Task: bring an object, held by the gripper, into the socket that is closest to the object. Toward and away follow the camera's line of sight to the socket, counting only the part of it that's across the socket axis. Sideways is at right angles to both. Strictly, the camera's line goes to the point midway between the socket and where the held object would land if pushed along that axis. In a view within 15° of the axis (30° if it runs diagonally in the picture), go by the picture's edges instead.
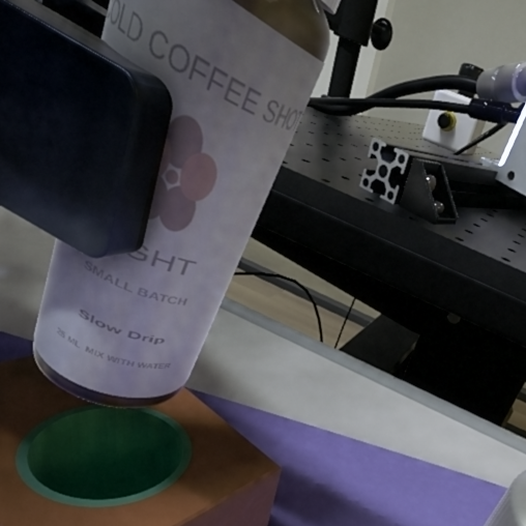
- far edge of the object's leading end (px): x=114, y=329
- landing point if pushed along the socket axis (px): x=114, y=450
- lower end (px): x=113, y=367
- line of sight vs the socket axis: 47°
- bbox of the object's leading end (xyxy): [32, 326, 182, 413]

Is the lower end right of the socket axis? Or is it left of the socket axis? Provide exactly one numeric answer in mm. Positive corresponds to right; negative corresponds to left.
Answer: 0.6
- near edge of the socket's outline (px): x=111, y=499

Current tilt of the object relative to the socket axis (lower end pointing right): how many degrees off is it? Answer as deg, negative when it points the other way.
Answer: -13

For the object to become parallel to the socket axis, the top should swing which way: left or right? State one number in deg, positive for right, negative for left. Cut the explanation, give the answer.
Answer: -13
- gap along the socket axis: 20.0 mm
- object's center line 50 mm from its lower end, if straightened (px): x=111, y=29
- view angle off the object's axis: 52°
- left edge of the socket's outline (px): x=27, y=453
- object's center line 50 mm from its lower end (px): x=210, y=77
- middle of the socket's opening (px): x=110, y=449
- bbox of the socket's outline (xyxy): [27, 408, 183, 499]
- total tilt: 14°
